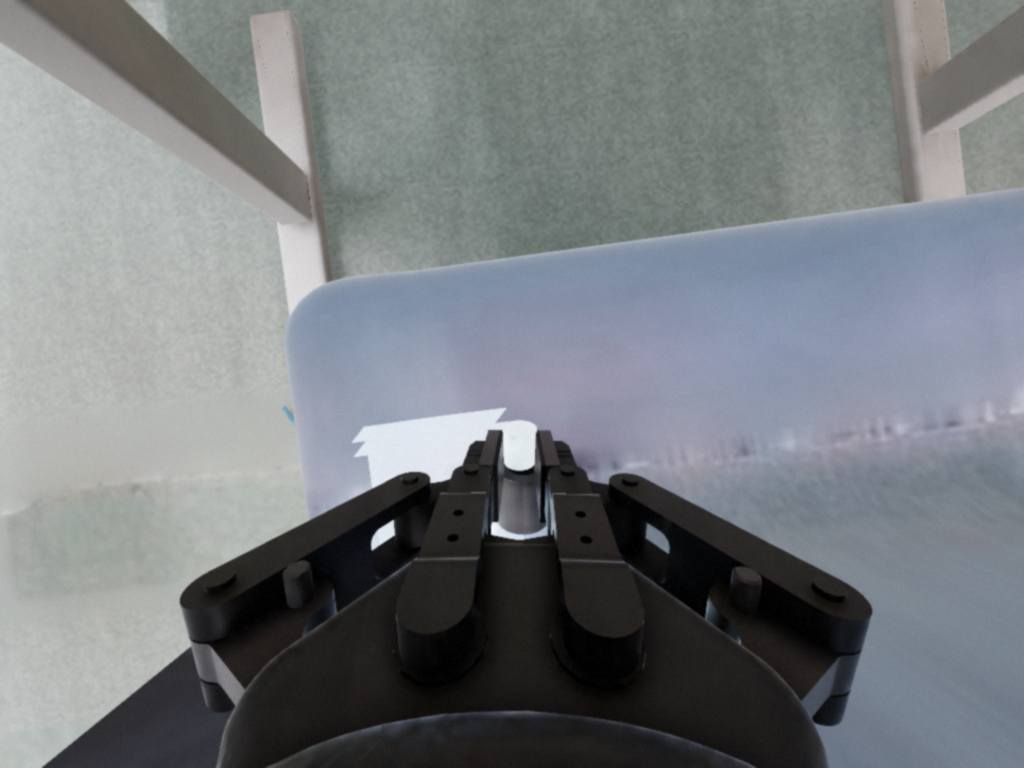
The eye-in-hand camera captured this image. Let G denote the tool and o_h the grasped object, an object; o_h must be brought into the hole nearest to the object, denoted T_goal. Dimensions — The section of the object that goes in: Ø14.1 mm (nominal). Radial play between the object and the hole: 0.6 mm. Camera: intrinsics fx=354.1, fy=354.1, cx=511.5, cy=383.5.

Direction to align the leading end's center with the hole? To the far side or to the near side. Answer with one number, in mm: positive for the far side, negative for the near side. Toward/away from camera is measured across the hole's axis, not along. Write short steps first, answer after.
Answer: Leading end at [519, 462], hole at [523, 466]
Gap along the axis ≈ 6.6 mm
Pushed straight in, it lands at [519, 475]
Its miss has a component of 9.7 px to the near side
Scale that way ≈ 1.19 px/mm
Offset = 9.7 / 1.19 = 8.2 mm
Answer: 8.2
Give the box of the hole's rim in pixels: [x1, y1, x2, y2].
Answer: [506, 457, 539, 475]
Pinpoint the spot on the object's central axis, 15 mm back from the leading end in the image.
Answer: [519, 432]
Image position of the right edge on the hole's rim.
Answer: [539, 466]
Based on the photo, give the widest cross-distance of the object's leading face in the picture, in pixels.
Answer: 31 px
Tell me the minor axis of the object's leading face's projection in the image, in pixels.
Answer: 17 px
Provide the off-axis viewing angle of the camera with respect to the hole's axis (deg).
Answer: 58 degrees
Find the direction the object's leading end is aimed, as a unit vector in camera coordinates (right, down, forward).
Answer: [0.00, 0.94, 0.33]
